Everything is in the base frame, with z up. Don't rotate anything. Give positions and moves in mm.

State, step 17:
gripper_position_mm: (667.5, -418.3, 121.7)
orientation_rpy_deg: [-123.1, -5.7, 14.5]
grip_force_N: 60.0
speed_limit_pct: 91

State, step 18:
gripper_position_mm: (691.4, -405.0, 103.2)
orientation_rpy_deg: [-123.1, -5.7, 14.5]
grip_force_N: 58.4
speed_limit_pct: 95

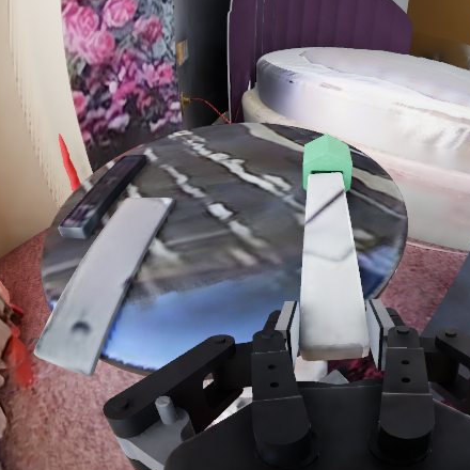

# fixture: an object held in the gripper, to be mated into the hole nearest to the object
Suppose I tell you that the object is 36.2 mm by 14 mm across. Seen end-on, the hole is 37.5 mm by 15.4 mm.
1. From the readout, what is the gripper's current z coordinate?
103.2
